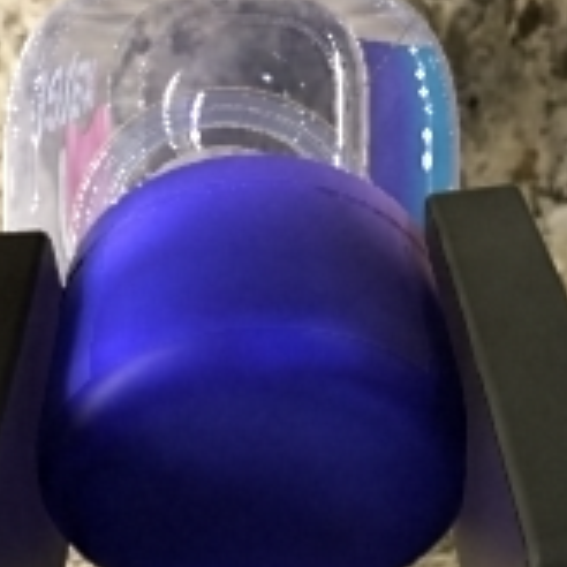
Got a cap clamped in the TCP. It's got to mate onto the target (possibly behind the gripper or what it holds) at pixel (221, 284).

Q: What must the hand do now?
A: Tilt the cap's back end 23° up in the image, pivoting on its leading end. Move the cap 2.9 mm left. Then push it straight on.
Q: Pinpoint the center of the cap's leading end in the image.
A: (252, 312)
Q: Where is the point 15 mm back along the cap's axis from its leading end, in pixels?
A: (257, 440)
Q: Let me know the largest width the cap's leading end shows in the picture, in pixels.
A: 376
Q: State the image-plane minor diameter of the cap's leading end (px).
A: 288
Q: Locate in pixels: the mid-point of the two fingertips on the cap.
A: (252, 311)
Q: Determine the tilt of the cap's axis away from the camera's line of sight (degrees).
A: 39
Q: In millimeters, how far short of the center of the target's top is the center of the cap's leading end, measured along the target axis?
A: Unclear when looking along the axis: roughly 5 to 16 mm. A look from the side would help.
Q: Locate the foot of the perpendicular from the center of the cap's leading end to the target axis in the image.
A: (217, 308)
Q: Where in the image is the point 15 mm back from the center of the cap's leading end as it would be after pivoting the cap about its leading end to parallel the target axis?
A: (251, 369)
